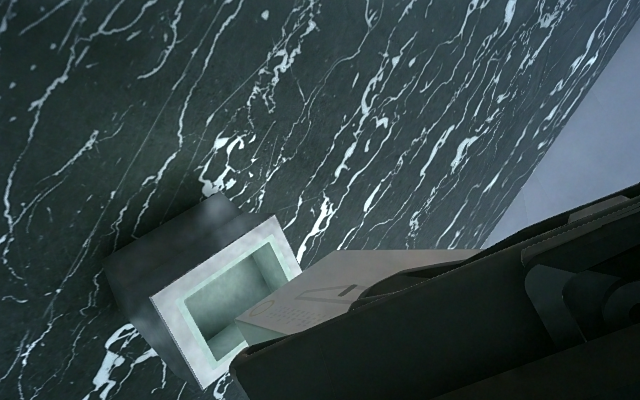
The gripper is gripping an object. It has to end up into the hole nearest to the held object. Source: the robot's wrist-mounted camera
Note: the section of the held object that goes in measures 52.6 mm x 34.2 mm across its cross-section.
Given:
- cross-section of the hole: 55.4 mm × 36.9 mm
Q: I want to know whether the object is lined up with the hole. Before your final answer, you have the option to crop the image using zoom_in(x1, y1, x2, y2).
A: zoom_in(110, 80, 430, 400)
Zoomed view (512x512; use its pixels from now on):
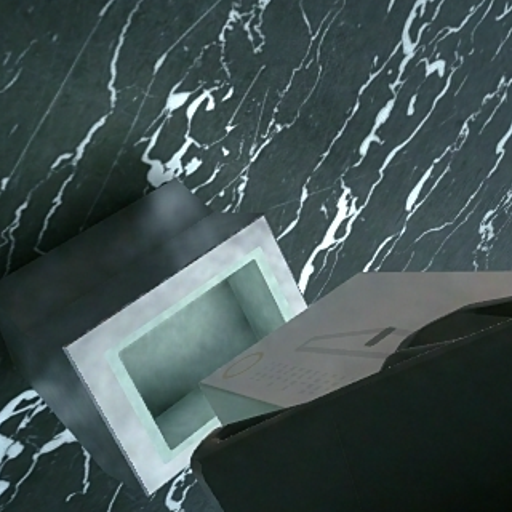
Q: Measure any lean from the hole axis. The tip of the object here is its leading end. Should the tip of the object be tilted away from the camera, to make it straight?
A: No
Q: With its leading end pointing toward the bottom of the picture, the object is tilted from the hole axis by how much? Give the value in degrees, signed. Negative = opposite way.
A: +1
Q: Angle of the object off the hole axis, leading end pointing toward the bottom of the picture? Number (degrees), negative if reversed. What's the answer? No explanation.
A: +1
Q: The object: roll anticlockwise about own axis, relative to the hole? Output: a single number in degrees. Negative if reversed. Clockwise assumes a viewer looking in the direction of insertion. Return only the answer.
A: 0
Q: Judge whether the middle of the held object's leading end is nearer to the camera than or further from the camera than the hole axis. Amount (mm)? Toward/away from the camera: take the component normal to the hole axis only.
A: 10.4 mm nearer
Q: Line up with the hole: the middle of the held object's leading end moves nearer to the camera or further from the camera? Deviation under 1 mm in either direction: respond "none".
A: Further
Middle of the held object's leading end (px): (312, 381)
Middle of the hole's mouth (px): (213, 352)
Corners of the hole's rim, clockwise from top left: (116, 353), (254, 258), (300, 350), (170, 451)
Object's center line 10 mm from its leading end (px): (329, 385)
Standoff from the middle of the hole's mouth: 71.5 mm
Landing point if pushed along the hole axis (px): (185, 346)
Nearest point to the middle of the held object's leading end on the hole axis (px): (344, 387)
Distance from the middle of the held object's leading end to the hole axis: 10.4 mm
